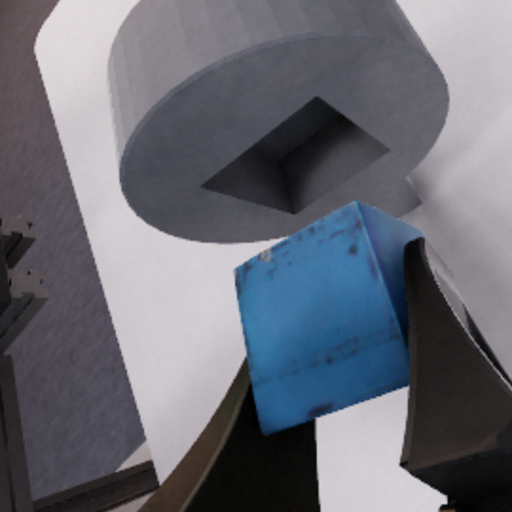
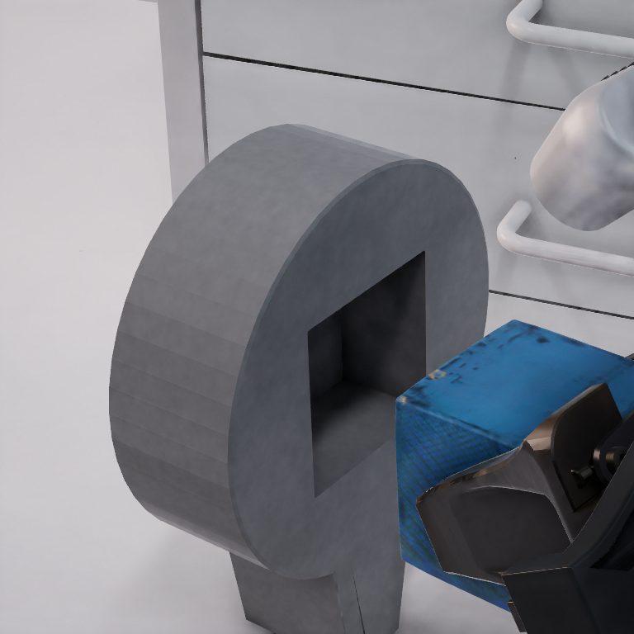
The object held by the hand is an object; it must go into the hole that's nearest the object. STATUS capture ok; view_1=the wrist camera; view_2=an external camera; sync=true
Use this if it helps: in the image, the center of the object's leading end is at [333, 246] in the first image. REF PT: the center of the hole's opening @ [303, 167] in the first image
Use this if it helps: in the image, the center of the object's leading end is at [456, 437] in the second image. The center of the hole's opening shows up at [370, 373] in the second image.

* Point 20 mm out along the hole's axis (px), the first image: [321, 213]
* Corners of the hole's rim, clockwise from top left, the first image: [198, 187], [316, 95], [391, 150], [295, 215]
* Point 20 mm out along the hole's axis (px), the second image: [431, 396]
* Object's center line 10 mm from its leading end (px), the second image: [487, 450]
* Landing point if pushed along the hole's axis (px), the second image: [362, 401]
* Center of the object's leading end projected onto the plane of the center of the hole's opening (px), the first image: [307, 177]
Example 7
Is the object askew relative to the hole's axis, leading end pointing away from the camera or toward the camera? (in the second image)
Away
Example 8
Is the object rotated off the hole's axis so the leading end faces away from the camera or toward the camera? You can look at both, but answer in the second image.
Away
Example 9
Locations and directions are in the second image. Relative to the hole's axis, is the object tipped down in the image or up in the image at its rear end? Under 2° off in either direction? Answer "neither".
neither
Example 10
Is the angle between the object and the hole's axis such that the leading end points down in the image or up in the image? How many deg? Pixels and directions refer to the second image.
Up, 1°
